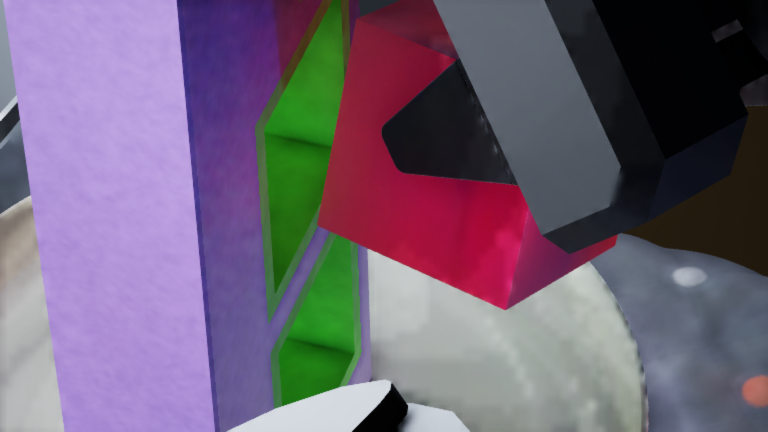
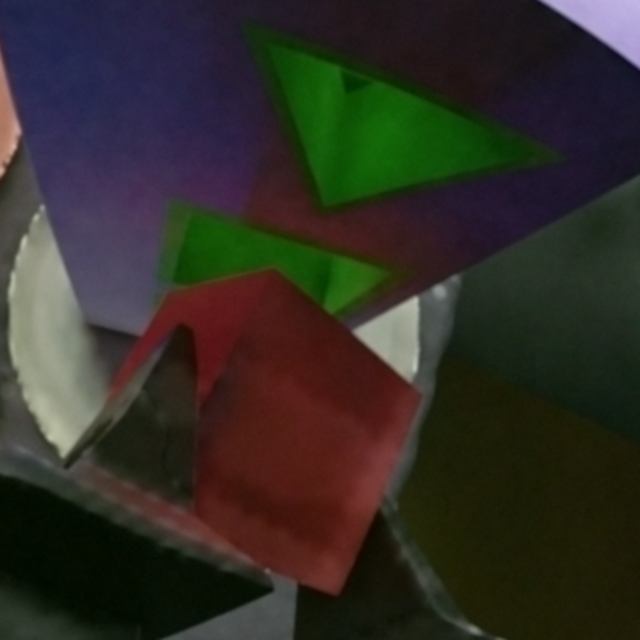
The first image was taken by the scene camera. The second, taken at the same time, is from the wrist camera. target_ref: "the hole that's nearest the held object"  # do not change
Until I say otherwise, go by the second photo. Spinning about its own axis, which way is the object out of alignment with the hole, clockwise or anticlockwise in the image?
It's out clockwise.
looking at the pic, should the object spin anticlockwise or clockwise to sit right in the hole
anticlockwise
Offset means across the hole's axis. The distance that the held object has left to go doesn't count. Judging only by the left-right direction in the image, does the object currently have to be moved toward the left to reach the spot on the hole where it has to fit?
Yes
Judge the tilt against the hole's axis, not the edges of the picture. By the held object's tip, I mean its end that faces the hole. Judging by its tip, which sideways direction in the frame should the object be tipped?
Left
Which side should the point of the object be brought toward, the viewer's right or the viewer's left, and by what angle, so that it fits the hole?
The viewer's left, 15°
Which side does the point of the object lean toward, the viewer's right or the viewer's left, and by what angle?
The viewer's right, 15°
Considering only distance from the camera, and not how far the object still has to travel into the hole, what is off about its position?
It is too close to the camera
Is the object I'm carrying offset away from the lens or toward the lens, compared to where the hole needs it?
It's offset toward the lens.
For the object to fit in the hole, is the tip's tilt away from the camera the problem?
Yes
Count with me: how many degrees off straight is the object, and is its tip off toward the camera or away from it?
4 degrees, away from the camera.
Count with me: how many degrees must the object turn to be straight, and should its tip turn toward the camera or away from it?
4 degrees, toward the camera.
